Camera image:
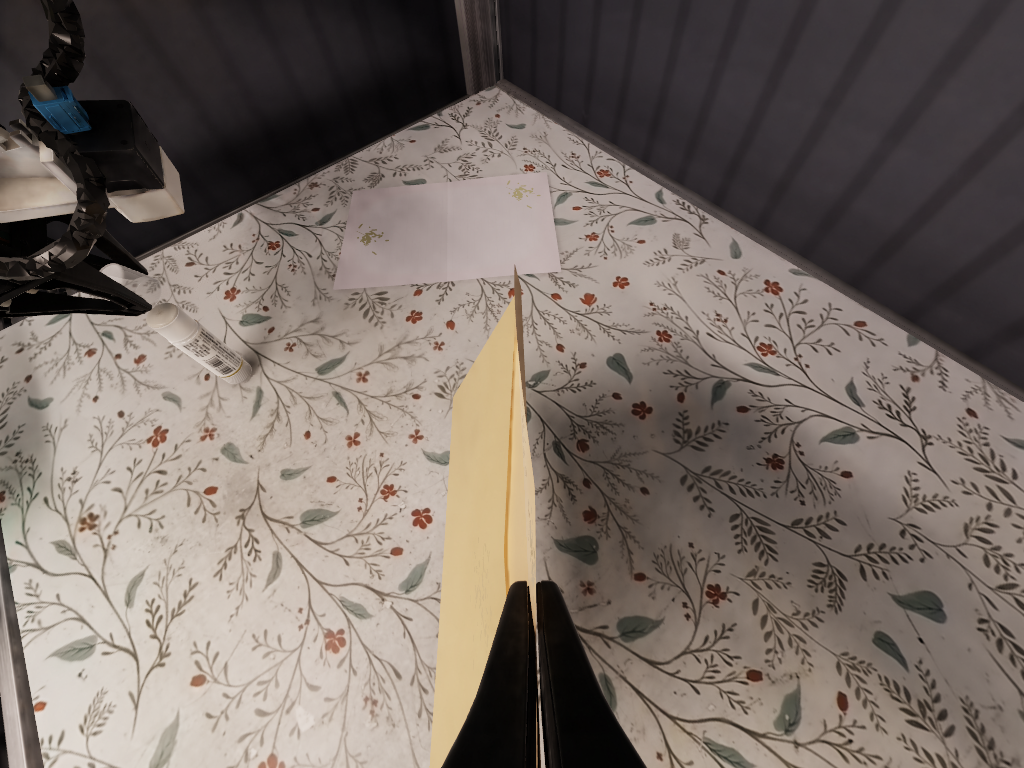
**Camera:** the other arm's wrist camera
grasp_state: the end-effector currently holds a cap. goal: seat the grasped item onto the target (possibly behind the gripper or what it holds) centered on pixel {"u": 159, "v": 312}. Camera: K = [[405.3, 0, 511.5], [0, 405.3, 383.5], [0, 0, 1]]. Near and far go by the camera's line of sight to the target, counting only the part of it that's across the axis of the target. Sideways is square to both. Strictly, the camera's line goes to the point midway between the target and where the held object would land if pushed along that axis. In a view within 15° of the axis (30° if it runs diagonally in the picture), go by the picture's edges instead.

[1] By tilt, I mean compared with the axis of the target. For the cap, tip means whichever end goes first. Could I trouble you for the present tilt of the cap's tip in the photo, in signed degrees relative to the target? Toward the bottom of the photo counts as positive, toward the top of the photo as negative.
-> -20°

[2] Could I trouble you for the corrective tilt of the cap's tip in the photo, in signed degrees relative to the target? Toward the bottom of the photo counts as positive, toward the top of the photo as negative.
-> +20°
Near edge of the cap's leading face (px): (158,302)
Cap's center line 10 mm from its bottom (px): (132,289)
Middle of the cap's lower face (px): (147,294)
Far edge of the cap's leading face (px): (137,286)

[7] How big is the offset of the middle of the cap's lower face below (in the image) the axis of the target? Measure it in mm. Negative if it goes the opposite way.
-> -5.4

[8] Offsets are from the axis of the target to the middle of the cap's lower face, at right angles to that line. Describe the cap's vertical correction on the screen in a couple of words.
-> Move it down

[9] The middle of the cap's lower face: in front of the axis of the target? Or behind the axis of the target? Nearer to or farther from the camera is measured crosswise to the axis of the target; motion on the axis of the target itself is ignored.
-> Behind

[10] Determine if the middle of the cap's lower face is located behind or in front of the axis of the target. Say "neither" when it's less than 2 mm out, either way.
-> Behind
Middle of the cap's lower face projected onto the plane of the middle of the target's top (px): (160,304)
